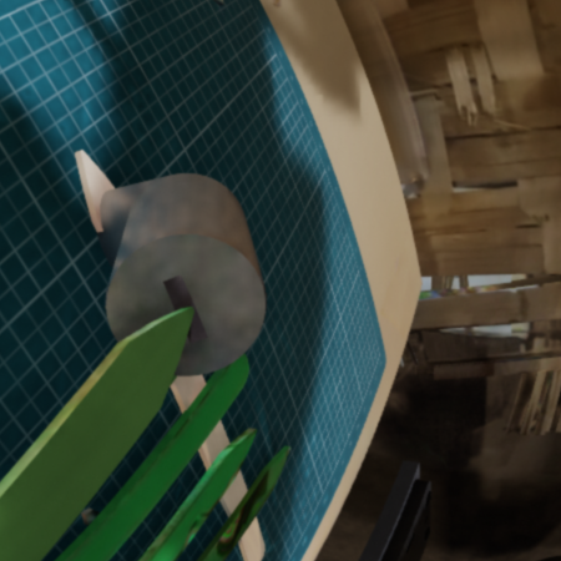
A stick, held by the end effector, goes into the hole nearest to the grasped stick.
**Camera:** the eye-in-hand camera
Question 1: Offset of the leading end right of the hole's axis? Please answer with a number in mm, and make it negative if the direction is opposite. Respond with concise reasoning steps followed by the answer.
Leading end at [188, 309], hole at [185, 310]
Gap along the axis ≈ 0.8 mm
Pushed straight in, it lands at [188, 306]
Its miss has a component of 2.4 px right
Scale that way ≈ 6.77 px/mm
Offset = 2.4 / 6.77 = 0.4 mm
Answer: +0.4
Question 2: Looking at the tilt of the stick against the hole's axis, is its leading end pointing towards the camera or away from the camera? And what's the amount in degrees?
towards, 11°
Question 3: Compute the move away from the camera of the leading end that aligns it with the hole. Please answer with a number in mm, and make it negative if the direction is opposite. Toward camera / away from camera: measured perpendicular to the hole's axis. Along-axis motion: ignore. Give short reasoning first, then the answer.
Leading end at [188, 309], hole at [185, 310]
Gap along the axis ≈ 0.8 mm
Pushed straight in, it lands at [188, 306]
Its miss has a component of 3.5 px towards the camera
Scale that way ≈ 6.02 px/mm
Offset = 3.5 / 6.02 = 0.6 mm
Answer: +0.6
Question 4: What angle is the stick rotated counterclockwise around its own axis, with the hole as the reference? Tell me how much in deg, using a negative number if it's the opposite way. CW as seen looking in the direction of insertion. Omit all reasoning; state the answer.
+3
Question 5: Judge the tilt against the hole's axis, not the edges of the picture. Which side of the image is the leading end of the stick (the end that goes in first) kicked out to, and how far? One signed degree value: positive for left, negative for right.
-25°
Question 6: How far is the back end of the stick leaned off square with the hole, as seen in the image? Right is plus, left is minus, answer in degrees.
-25°
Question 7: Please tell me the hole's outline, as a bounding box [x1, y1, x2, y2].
[162, 274, 208, 343]
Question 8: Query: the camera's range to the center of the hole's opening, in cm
8.0 cm
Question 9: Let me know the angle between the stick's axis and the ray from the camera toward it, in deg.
46°
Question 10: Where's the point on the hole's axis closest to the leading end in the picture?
[185, 313]
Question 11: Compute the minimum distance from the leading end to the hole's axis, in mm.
0.7 mm
